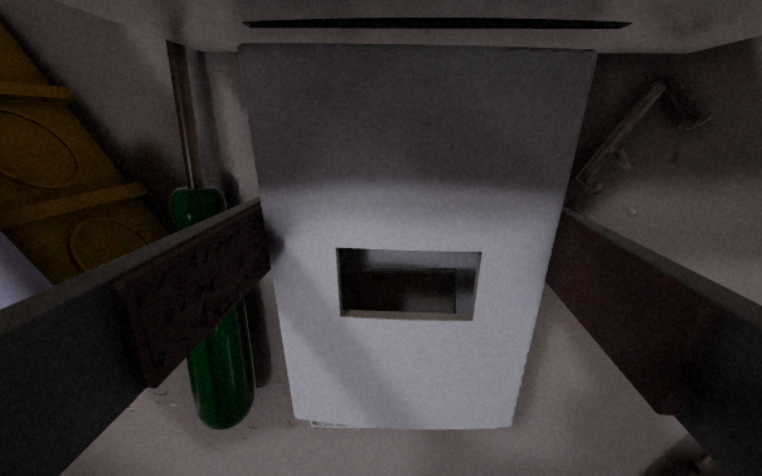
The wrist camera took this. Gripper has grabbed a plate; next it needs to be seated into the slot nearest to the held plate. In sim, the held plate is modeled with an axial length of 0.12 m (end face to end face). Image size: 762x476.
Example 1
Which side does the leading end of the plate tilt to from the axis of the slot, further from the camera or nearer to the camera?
nearer
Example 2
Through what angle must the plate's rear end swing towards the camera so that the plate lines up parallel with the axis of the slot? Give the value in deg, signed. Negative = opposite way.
3
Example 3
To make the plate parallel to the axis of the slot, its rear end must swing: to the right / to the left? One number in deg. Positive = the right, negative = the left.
1
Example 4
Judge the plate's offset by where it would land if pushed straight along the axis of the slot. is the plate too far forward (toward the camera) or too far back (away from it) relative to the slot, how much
too far back, 2.2 mm
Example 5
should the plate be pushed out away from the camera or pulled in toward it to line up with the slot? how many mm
pulled in toward the camera, 2.2 mm
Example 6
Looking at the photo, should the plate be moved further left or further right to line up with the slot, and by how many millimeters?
Further right, 3.8 mm
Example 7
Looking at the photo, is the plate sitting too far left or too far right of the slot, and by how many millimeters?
Too far left, 3.8 mm
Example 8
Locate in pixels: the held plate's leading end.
(415,46)
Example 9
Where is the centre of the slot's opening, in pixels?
(434,23)
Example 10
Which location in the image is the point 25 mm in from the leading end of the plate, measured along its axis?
(411,160)
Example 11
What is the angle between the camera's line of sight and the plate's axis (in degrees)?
82°
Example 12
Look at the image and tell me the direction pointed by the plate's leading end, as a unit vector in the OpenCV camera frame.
[0.02, -0.92, -0.39]
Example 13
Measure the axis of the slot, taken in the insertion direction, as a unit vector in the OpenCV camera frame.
[0.01, -0.94, -0.33]
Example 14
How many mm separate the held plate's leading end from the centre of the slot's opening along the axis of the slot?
3.7 mm
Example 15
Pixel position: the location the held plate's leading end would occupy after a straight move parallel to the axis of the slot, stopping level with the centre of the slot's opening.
(416,26)
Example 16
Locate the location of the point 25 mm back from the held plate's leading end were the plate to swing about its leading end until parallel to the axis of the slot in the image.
(412,161)
